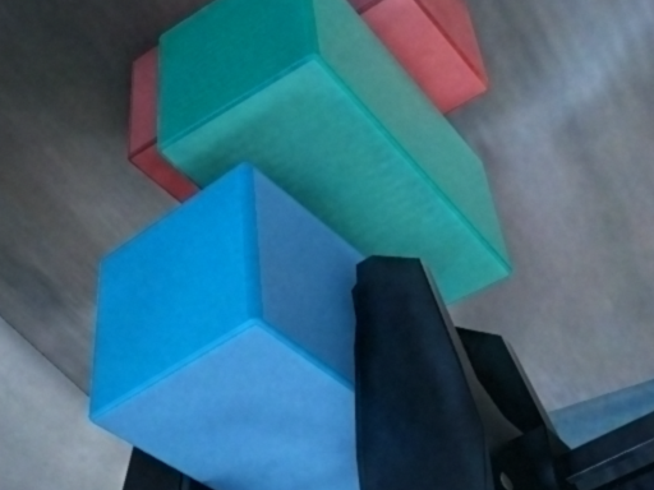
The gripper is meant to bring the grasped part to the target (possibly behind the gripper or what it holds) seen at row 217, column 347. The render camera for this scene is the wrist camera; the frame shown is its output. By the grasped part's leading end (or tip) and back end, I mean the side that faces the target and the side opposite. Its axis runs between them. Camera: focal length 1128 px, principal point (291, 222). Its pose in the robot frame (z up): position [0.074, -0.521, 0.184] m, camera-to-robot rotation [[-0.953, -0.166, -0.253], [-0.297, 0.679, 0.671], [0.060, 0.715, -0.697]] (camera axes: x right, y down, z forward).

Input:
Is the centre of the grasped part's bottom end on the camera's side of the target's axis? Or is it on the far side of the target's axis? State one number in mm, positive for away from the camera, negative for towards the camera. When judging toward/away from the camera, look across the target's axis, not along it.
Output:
2.5

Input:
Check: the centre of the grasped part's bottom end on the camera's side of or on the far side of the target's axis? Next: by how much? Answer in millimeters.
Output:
2.5 mm to the far side

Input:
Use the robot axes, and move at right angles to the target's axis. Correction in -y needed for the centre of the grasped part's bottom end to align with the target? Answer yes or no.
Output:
yes

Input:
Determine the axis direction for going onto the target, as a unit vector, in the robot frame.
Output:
[0.00, 0.00, -1.00]

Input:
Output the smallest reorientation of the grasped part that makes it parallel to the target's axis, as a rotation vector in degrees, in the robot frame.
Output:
[-1, 0, 0]

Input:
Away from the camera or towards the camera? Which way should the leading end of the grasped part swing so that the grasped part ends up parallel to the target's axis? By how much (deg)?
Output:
1 degree towards

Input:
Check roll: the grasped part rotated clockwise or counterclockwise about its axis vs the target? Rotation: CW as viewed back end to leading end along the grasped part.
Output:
counterclockwise

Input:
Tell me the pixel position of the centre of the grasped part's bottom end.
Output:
(309, 312)

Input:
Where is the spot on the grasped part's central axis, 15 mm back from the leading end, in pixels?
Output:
(316, 392)

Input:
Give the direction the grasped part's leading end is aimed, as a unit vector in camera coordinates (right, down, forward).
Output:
[-0.06, -0.71, 0.71]

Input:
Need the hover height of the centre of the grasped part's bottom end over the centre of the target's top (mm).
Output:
16.5

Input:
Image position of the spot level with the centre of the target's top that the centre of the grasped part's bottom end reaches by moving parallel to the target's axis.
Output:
(301, 233)
